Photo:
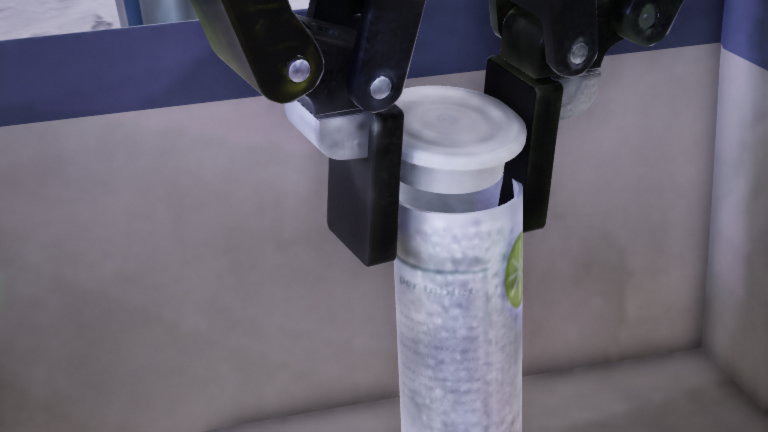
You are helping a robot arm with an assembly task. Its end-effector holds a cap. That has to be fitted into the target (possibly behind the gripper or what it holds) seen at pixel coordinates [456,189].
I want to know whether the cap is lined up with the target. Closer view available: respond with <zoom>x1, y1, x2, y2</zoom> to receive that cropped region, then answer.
<zoom>310, 50, 580, 320</zoom>
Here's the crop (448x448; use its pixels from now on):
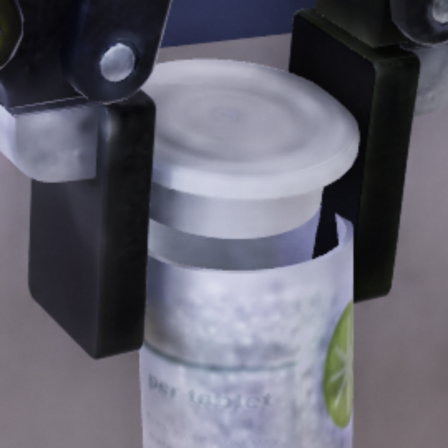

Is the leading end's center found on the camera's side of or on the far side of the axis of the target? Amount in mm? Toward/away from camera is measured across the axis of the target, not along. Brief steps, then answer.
Leading end at (220, 187), target at (243, 230)
Gap along the axis ≈ 6.1 mm
Pushed straight in, it lands at (221, 228)
Its miss has a component of 2.6 px away from the camera
Scale that way ≈ 2.76 px/mm
Offset = 2.6 / 2.76 = 0.9 mm
So: 0.9 mm to the far side

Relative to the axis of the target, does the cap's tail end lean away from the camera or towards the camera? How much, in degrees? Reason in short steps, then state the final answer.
If it were straight, the cap would be seen about 69° from end-on
It's seen about 61° from end-on
Its tail end leans 69 - 61 = 8° towards the camera, so its leading end points away from the camera
So: 8 deg towards

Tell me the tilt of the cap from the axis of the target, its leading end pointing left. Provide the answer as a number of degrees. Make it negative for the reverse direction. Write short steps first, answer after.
Leading end at (220, 187)
10 mm back along its center line: (227, 121)
If it were straight, that would be at (218, 116)
The difference has a component of 9.0 px right
At about 7.53 px/mm, that's 9.0 / 7.53 = 1.2 mm
Its tail end leans asin(1.2 / 10) = 7° that way, so its leading end points left
So: 7
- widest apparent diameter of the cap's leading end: 202 px
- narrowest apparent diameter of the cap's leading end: 98 px
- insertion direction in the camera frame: [0.04, 0.92, 0.39]
